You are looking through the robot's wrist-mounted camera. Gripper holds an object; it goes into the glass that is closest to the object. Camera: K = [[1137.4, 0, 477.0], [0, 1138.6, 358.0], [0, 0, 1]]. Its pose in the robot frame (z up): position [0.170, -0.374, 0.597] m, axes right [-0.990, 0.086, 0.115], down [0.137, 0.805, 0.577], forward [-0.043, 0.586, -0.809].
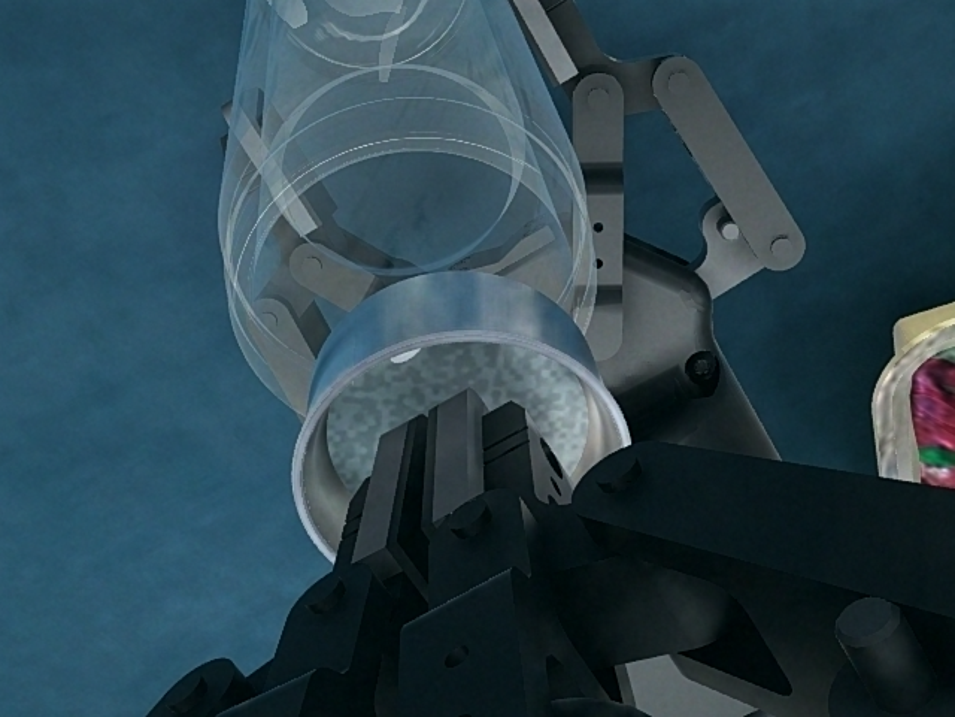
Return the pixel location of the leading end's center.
(454, 398)
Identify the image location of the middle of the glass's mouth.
(416, 302)
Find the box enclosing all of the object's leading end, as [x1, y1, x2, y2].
[309, 270, 596, 511]
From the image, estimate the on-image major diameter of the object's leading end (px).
288
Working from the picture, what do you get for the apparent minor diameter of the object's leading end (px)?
239
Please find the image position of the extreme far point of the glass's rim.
(436, 428)
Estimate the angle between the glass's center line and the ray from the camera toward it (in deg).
33
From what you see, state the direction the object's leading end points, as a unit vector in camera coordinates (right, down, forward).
[-0.08, -0.52, 0.85]
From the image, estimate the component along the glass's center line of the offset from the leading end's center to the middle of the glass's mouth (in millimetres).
11.3
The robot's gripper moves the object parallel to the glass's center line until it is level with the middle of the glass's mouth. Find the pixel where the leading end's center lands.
(448, 359)
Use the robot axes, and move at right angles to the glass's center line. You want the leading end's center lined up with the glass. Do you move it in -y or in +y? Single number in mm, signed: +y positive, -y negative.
-12.5
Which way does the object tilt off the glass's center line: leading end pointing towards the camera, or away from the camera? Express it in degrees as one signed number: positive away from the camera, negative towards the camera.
4
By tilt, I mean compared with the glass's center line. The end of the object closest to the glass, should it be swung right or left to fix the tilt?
It should be swung left.
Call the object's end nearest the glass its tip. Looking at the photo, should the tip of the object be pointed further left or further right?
It should be pointed further left.
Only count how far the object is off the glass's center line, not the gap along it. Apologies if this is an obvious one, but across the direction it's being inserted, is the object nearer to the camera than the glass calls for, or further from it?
further
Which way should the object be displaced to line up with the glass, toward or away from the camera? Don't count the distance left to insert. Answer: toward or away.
toward
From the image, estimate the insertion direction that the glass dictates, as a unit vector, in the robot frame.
[0.00, 0.00, -1.00]
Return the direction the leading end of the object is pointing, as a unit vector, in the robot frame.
[-0.03, 0.07, -1.00]
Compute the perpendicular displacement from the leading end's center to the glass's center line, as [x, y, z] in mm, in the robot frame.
[4.0, -12.5, 0.0]
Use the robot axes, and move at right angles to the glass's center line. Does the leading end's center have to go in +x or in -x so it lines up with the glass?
+x
